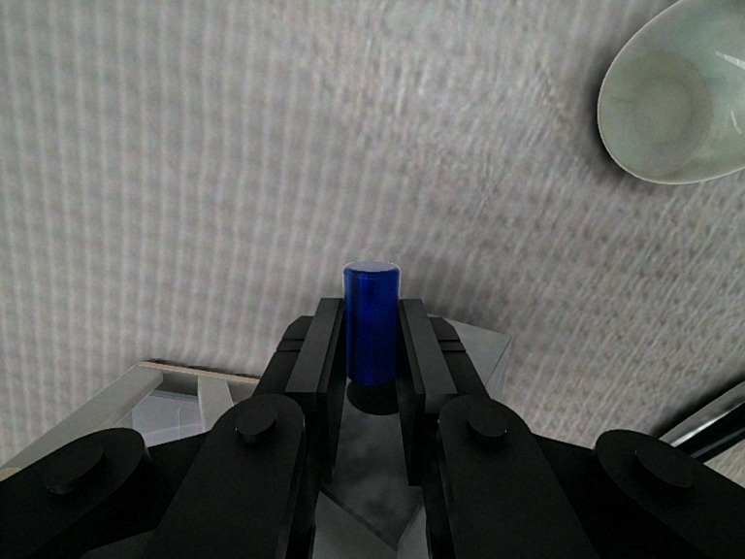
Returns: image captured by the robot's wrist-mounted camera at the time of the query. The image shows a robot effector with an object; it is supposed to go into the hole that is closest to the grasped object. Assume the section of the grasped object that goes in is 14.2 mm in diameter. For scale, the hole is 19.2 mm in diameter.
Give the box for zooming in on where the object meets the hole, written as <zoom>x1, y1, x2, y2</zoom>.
<zoom>260, 260, 490, 490</zoom>
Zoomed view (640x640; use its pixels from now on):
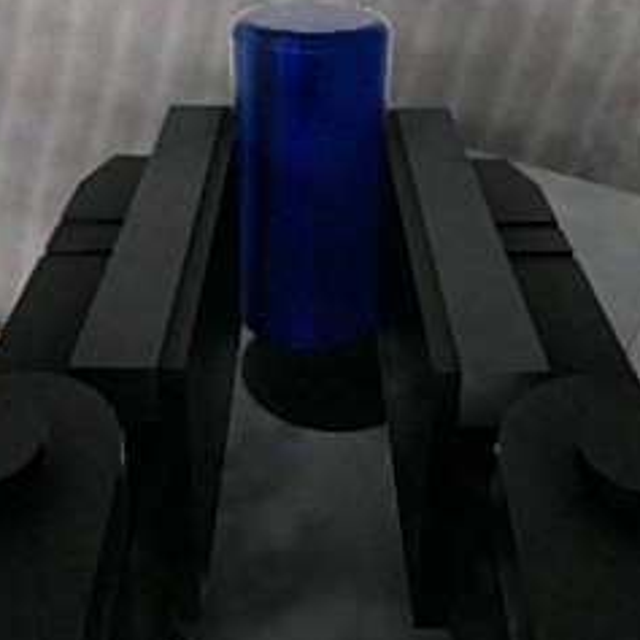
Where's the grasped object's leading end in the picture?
(307, 306)
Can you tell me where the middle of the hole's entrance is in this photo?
(333, 365)
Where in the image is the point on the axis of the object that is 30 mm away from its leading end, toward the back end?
(310, 18)
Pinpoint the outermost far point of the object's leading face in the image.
(309, 270)
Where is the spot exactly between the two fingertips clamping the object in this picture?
(310, 228)
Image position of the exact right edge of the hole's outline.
(426, 369)
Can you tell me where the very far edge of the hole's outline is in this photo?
(333, 310)
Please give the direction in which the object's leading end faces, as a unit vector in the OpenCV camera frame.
[-0.01, 0.96, 0.27]
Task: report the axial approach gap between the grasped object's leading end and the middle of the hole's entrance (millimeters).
7.1 mm
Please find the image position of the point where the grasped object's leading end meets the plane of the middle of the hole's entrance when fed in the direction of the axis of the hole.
(305, 366)
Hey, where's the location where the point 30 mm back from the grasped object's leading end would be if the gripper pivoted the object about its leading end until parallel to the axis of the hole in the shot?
(315, 19)
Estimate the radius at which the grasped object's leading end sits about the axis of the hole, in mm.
2.9 mm
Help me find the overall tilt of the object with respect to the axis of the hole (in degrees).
1.4°
